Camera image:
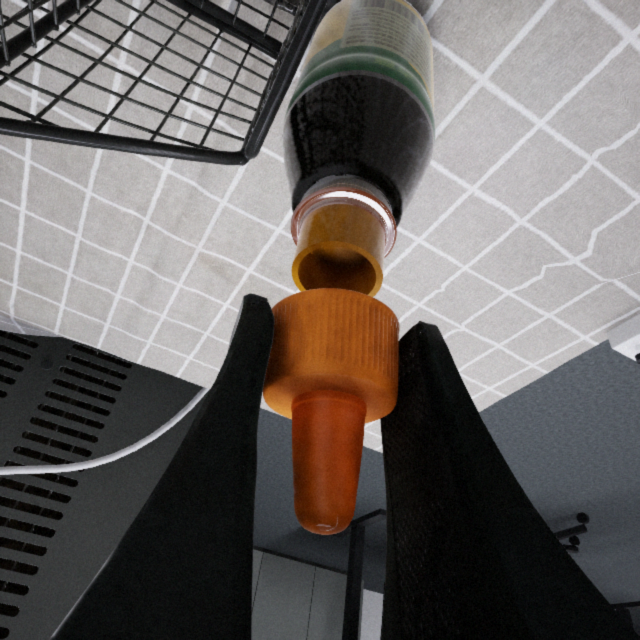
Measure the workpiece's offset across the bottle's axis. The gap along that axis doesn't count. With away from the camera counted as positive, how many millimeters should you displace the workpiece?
4 mm

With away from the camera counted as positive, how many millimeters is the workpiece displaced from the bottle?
-4 mm

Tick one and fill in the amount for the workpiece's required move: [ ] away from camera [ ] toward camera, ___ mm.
Away from camera, 4 mm

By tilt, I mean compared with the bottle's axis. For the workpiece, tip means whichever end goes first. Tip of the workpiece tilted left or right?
Left

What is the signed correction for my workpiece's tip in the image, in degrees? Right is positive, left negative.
4.4°

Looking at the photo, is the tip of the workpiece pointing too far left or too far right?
It's pointing too far left.

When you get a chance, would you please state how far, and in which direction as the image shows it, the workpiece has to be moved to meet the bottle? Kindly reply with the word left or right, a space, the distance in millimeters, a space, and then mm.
left 1 mm

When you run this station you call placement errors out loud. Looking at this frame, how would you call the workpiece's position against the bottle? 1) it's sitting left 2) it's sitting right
2

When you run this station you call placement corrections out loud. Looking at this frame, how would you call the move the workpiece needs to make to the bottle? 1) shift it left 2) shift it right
1

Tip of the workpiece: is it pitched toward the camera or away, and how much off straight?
Toward, 6.8°
